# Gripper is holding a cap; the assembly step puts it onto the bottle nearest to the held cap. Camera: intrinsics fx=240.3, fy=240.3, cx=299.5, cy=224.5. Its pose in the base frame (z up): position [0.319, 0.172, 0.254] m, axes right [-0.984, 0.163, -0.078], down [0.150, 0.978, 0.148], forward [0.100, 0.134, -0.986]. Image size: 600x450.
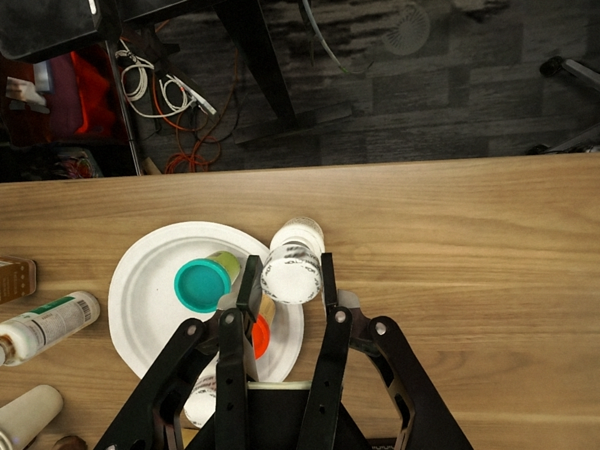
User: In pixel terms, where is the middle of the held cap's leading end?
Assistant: (292, 265)
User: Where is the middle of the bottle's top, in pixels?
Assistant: (294, 259)
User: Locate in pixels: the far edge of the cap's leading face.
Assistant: (284, 284)
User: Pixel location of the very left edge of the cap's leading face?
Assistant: (265, 259)
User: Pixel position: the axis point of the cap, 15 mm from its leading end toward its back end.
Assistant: (290, 280)
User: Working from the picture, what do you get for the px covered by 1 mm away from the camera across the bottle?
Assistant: 1.3
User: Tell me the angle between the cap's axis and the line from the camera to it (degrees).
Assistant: 40 degrees
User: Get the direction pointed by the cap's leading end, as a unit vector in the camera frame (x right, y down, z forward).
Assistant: [0.03, -0.50, 0.87]
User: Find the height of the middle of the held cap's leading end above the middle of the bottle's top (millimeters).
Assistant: 13 mm
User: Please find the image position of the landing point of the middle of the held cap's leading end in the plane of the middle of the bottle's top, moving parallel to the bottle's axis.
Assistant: (294, 260)
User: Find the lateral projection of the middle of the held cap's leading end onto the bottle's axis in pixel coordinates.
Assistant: (292, 264)
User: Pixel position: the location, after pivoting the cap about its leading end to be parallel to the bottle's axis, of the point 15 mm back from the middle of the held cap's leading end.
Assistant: (289, 273)
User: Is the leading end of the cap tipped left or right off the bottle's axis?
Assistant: left
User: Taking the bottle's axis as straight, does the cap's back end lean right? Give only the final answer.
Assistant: yes
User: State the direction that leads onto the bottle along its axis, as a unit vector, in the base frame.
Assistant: [0.00, 0.00, -1.00]
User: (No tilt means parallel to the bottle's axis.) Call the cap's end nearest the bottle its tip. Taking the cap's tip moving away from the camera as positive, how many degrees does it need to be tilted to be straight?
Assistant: 20°
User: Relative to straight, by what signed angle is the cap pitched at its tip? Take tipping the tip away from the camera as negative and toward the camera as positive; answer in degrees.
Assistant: +20°
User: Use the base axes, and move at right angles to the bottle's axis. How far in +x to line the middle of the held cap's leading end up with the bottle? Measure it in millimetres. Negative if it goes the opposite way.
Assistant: 0
